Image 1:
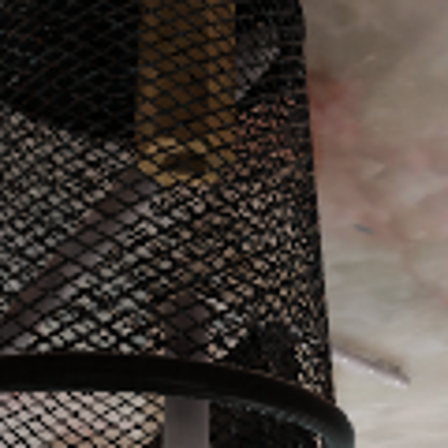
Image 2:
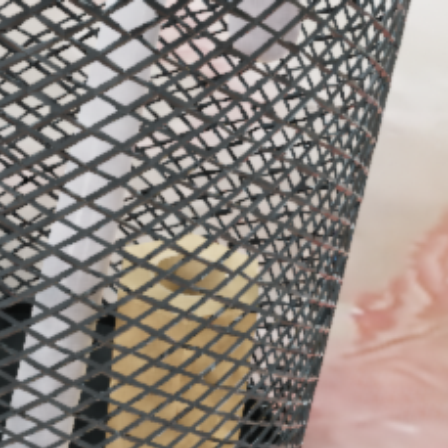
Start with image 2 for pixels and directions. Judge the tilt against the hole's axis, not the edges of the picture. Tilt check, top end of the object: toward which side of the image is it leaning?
Left
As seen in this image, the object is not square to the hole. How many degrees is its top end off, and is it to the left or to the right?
6 degrees, to the left
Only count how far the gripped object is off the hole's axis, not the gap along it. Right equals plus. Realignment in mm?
-4.9 mm
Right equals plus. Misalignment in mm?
4.9 mm
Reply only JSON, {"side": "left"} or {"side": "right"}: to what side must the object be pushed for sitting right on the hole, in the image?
{"side": "left"}
